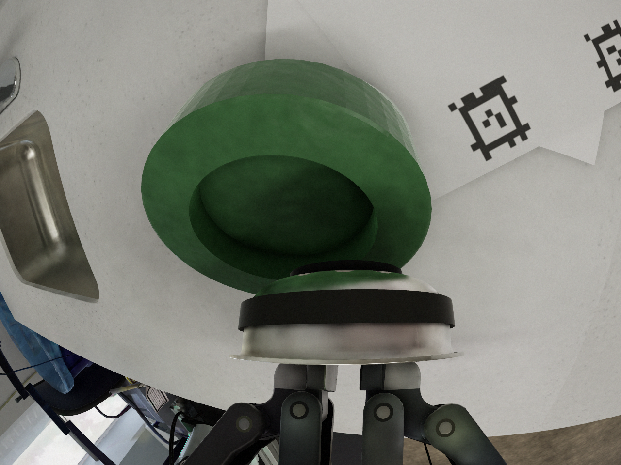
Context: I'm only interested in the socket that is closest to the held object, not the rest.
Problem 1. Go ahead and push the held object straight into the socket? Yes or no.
No. Swing the held object's tail end 2° left and 17° to the near side, pivoting on its leading end. Move the held object 26.2 mm left and 1.5 mm to the near side. Then push it straight in.
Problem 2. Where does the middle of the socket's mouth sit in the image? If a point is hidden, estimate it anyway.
(281, 232)
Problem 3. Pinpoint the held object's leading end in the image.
(346, 276)
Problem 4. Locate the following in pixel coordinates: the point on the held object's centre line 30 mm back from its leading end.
(346, 357)
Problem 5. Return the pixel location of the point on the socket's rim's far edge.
(284, 280)
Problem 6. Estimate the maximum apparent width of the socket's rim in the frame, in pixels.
190 px
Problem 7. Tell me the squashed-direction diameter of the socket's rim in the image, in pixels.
124 px
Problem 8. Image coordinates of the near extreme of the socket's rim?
(276, 154)
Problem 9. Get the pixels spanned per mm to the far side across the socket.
1.6
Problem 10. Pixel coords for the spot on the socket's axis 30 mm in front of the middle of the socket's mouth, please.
(272, 298)
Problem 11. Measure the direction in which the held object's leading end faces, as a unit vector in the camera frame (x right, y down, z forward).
[0.02, -0.92, 0.38]
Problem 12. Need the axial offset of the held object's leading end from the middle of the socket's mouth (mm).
18.3 mm
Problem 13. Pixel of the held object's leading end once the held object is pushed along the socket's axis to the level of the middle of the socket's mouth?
(345, 238)
